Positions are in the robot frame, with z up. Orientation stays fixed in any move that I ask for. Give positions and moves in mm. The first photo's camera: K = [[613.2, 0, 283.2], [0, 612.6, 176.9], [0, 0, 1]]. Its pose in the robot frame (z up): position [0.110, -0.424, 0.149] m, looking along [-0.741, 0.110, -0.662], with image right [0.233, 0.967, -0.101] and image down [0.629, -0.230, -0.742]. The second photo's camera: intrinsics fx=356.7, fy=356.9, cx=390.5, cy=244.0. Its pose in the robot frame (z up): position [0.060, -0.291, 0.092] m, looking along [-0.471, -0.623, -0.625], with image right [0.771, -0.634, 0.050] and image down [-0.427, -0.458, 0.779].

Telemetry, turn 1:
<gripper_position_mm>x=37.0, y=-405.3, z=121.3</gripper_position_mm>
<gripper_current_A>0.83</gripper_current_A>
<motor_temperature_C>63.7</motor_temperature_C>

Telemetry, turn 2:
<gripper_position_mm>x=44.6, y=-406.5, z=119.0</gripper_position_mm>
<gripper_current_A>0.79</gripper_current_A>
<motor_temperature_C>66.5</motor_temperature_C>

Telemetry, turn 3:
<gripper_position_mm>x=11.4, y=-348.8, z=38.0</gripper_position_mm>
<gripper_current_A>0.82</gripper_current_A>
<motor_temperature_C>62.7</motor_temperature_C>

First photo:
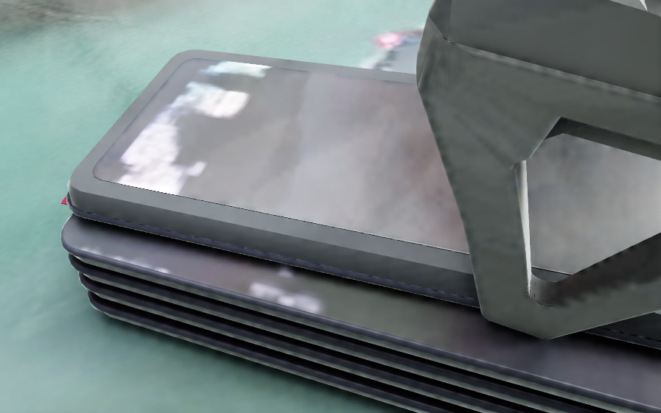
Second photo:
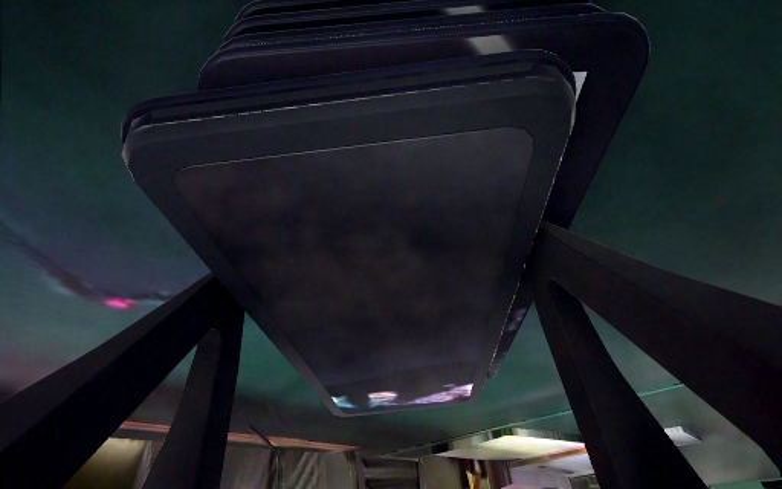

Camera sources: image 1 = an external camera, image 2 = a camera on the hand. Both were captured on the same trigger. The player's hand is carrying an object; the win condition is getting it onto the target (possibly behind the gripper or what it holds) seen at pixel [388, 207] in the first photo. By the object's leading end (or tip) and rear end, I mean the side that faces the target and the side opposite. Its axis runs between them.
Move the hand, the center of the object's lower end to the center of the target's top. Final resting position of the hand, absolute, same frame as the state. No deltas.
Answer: x=21.8, y=-352.8, z=35.3
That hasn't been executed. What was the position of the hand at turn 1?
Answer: x=37.0, y=-405.3, z=121.3
